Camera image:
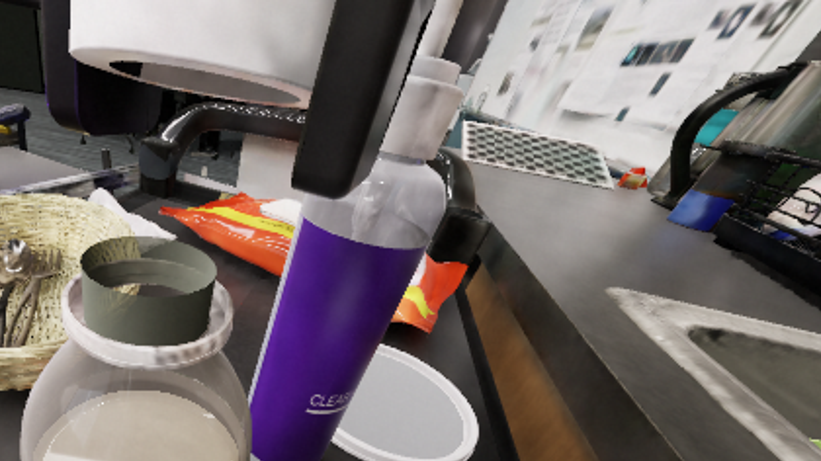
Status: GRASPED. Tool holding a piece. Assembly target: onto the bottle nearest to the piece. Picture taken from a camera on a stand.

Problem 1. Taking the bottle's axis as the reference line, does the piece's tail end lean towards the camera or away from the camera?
Away
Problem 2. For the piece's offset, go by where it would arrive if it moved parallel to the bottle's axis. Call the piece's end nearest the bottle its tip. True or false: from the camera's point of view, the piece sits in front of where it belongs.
True
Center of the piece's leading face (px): (206, 85)
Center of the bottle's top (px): (152, 296)
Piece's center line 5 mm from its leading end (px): (212, 39)
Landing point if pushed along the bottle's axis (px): (180, 318)
